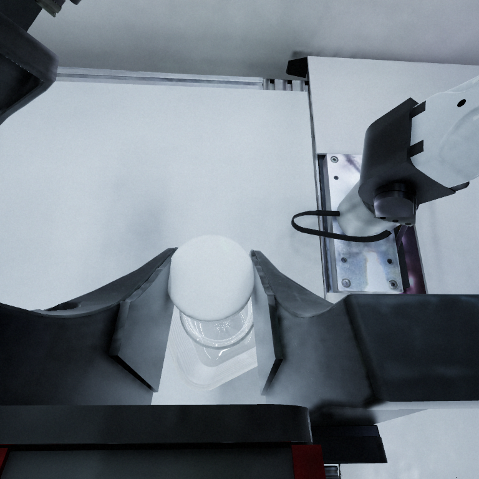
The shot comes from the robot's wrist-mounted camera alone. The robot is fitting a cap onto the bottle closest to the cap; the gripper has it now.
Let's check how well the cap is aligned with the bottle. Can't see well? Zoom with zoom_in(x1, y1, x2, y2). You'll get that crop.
zoom_in(130, 160, 340, 370)
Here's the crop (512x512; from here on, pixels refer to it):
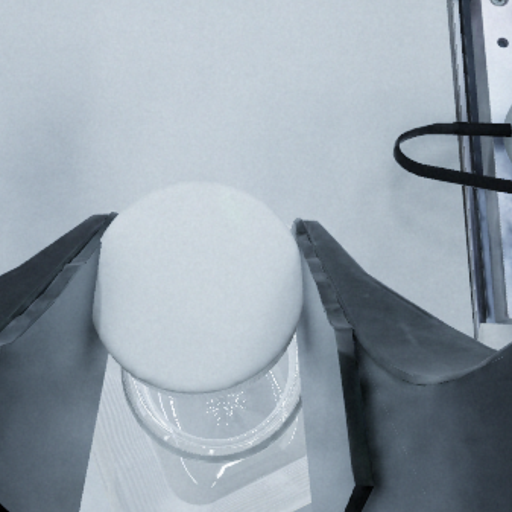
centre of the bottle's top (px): [215, 355]
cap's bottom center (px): [200, 294]
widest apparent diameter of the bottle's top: 182 px
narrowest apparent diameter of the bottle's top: 176 px
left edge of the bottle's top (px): [126, 354]
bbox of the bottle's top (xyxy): [126, 267, 304, 449]
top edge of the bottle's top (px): [217, 267]
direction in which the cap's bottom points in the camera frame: [-0.04, 0.34, 0.94]
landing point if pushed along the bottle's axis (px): [201, 300]
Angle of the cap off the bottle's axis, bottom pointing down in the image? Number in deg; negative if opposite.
1
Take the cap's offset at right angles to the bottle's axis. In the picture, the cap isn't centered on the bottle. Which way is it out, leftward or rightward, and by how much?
Leftward, 3.0 mm
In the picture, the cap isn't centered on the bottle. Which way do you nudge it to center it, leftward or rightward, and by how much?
Rightward, 3.0 mm
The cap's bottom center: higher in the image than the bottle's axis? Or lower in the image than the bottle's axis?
higher
